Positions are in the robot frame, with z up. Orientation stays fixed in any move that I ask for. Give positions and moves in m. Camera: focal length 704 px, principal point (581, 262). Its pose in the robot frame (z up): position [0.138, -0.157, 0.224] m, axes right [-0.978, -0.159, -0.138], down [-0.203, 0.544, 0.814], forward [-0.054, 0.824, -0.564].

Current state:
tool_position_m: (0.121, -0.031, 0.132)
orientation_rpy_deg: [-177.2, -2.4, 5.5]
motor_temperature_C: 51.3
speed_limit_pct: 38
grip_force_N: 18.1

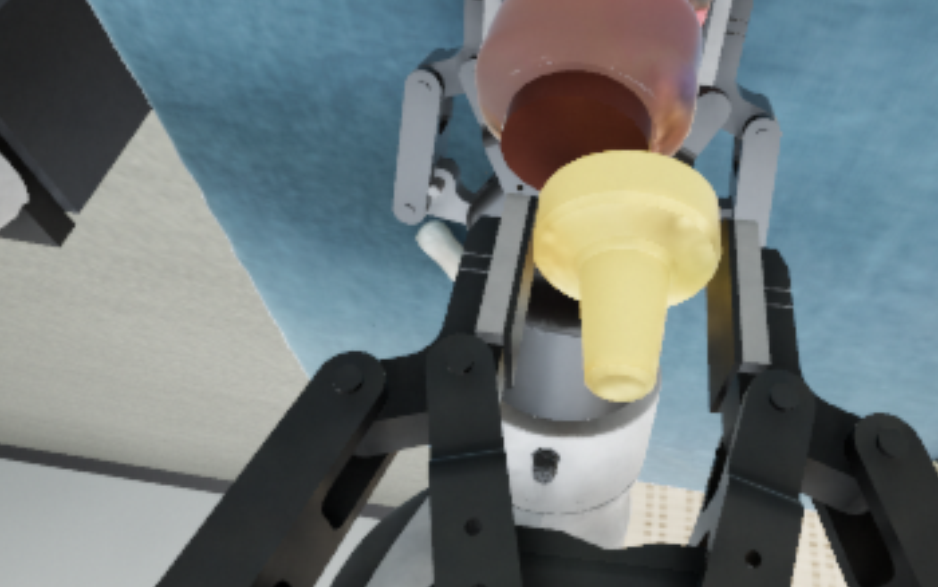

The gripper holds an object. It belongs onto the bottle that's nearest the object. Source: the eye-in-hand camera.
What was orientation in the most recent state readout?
[-177.2, -2.4, 5.5]
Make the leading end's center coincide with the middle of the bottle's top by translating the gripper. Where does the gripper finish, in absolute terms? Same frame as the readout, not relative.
(0.136, -0.031, 0.117)
